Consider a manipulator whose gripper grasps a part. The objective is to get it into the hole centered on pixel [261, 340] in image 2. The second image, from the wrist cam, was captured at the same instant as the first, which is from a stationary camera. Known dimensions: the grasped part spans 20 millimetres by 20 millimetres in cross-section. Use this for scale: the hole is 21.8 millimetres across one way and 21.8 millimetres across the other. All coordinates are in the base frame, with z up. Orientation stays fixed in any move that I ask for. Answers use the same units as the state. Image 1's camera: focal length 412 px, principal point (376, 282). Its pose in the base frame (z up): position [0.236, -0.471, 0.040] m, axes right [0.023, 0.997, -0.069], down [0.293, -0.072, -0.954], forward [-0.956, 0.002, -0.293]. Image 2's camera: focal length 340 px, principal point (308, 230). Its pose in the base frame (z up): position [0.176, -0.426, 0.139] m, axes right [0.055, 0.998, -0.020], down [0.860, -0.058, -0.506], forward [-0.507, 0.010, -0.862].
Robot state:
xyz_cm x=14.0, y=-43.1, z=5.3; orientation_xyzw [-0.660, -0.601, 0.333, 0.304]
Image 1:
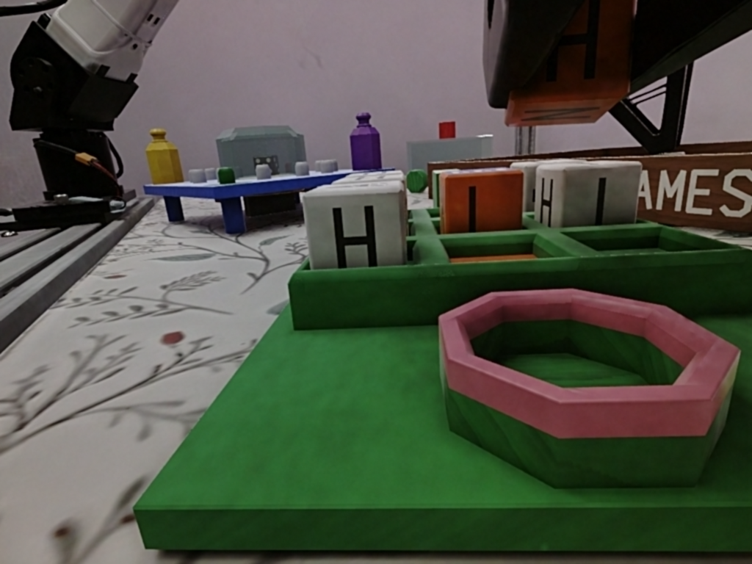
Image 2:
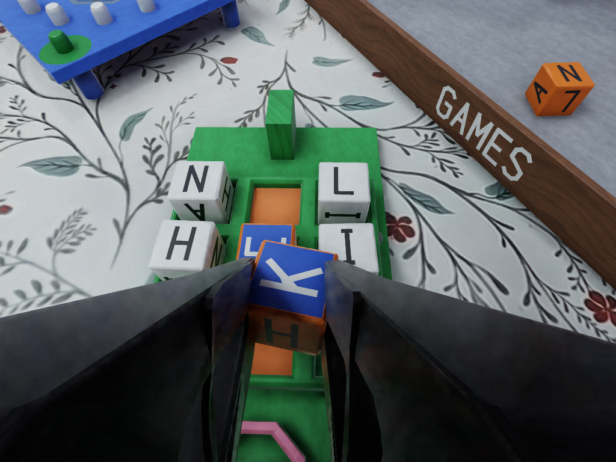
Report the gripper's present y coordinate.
-43.1 cm
